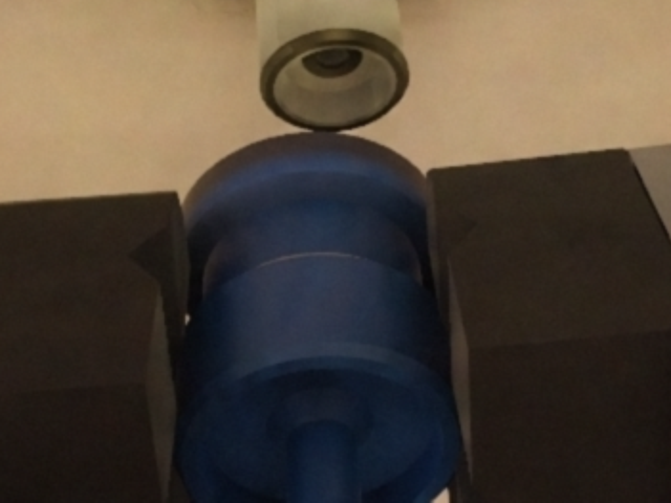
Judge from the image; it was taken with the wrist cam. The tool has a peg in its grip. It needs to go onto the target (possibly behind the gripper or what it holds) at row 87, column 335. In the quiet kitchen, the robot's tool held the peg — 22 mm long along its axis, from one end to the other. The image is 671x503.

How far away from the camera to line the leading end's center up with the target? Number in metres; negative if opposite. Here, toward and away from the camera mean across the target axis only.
-0.0038
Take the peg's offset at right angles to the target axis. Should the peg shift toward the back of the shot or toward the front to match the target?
Toward the front
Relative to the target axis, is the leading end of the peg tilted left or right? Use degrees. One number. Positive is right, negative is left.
1
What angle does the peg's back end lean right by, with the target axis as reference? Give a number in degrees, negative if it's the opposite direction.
-1
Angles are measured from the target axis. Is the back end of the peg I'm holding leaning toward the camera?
Yes.
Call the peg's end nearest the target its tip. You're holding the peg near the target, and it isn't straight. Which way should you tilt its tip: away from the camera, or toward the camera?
toward
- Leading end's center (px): x=309, y=231
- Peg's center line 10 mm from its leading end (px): x=317, y=373
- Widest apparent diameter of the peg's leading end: 269 px
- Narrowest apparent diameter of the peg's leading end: 201 px
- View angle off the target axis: 49°
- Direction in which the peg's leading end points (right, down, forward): [-0.10, -0.51, 0.85]
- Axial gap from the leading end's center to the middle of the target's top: 0.0067 m
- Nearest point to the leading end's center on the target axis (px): x=345, y=184
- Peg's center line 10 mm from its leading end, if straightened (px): x=323, y=399
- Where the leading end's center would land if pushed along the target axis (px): x=302, y=134
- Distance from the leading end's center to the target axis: 0.0044 m
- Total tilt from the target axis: 13°
